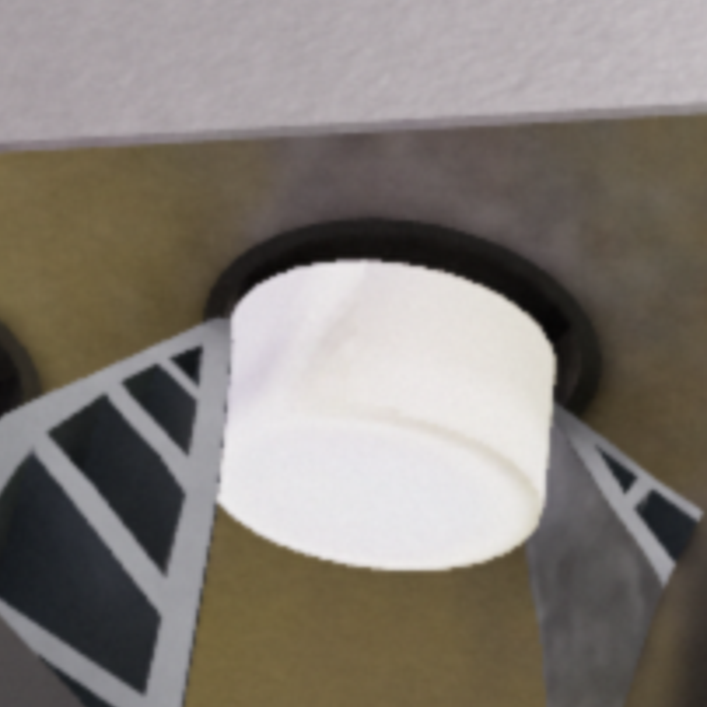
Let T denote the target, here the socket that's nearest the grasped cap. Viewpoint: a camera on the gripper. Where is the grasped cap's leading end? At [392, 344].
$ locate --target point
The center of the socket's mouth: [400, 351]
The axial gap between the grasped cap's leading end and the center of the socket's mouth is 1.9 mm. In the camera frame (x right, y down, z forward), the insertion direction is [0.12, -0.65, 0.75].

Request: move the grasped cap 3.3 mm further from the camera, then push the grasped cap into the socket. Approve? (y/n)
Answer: No. Swing the grasped cap's back end 7 deg nearer to the camera, pivoting on its leading end. Then make that move, and push it straight in.
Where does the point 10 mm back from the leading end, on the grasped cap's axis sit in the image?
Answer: [377, 452]
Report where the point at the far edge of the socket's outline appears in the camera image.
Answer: [385, 453]
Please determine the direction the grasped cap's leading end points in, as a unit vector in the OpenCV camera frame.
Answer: [0.12, -0.74, 0.66]
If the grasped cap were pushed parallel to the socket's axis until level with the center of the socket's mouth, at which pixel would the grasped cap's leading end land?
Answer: [395, 326]
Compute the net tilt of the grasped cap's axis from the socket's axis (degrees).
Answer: 7
